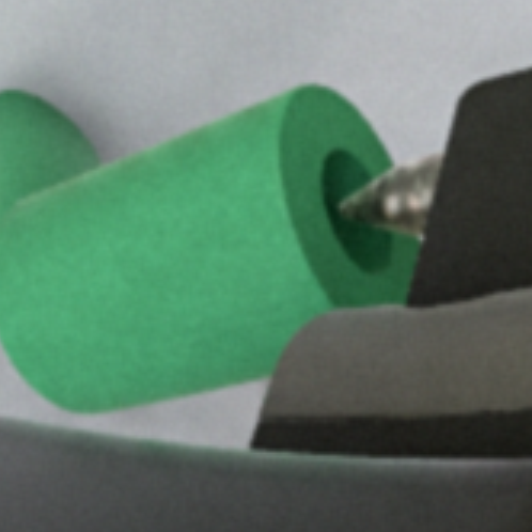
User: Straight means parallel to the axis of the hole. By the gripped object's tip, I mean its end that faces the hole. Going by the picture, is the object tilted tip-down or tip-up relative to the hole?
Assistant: tip-up

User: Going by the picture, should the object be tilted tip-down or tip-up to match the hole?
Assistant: tip-down

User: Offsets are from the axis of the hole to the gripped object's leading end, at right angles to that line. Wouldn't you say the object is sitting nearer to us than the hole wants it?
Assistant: Yes

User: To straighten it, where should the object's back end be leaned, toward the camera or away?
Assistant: It should be leaned away from the camera.
